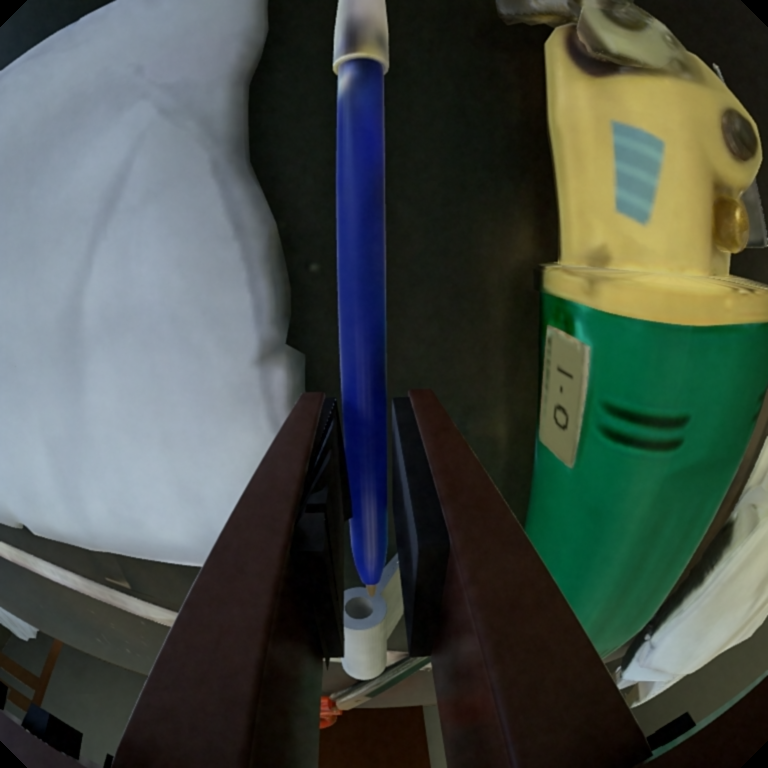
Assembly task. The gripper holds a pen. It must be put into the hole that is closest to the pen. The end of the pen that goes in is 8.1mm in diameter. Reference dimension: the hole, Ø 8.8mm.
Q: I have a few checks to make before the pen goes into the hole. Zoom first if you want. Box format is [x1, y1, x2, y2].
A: [280, 520, 470, 710]
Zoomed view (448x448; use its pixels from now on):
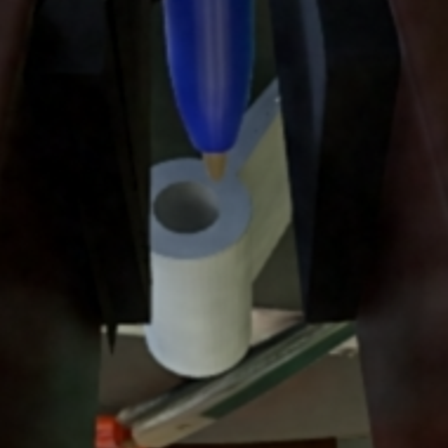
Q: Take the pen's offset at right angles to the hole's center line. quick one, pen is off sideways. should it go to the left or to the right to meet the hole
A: to the left
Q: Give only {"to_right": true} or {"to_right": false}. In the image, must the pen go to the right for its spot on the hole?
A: {"to_right": false}
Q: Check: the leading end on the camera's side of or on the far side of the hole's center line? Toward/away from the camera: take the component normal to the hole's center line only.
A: camera's side
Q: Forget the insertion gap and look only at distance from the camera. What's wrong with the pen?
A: Too close to the camera.
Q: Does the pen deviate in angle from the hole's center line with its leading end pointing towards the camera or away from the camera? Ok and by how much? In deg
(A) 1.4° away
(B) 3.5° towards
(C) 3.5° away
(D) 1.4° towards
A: B
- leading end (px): (216, 183)
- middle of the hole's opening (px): (186, 207)
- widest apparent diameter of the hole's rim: 68 px
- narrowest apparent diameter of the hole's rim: 53 px
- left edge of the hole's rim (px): (152, 208)
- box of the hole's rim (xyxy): [152, 181, 220, 234]
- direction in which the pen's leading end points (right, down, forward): [0.01, 0.96, 0.30]
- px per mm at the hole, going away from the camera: 6.0
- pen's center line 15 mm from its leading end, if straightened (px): (213, 98)
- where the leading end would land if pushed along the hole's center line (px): (219, 259)
